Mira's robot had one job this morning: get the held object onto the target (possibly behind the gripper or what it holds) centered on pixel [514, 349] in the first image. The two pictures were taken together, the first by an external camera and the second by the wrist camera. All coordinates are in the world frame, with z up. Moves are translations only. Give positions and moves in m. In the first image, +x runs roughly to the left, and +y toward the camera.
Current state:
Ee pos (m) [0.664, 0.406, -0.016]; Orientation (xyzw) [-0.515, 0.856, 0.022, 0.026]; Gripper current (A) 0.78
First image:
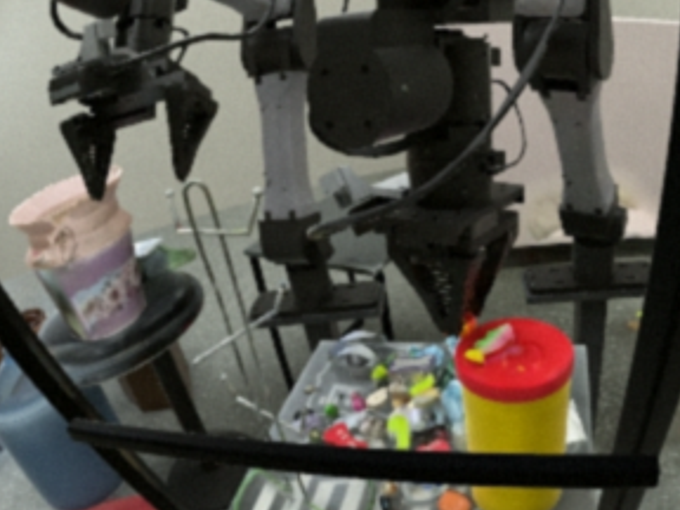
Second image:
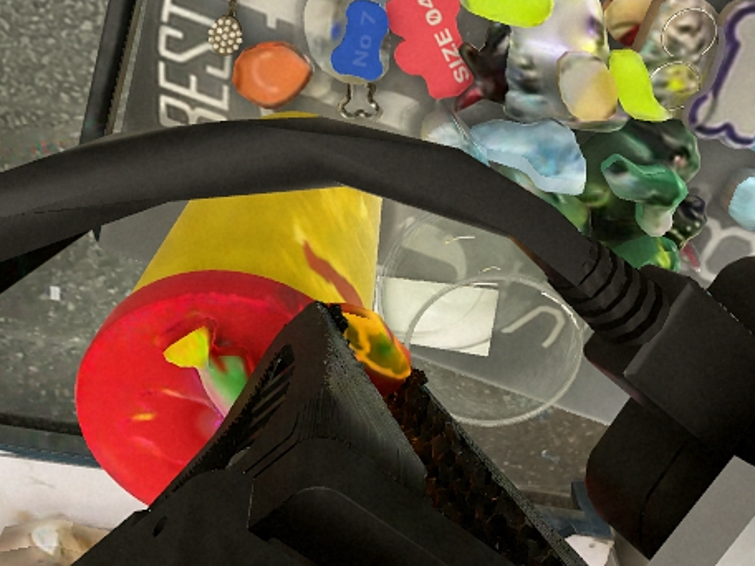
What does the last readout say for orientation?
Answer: [-0.515, 0.856, 0.022, 0.026]
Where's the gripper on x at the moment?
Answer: 0.664 m
